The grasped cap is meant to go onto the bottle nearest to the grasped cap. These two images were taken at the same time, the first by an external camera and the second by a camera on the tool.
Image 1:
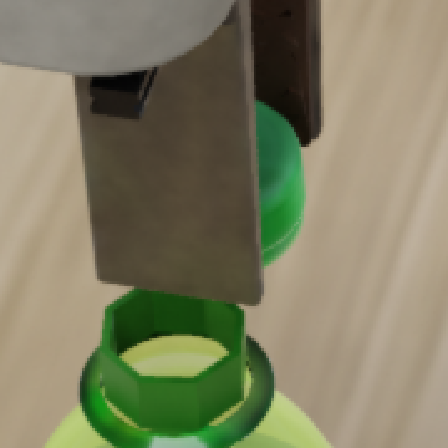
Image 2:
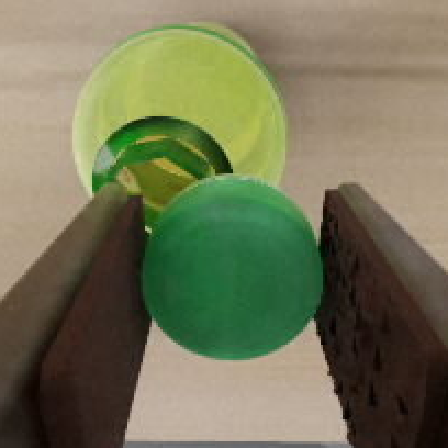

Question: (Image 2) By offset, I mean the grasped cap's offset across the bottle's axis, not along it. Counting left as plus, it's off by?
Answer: -16 mm
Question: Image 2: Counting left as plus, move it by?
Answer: 16 mm
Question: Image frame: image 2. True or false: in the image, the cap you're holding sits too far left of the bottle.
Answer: False
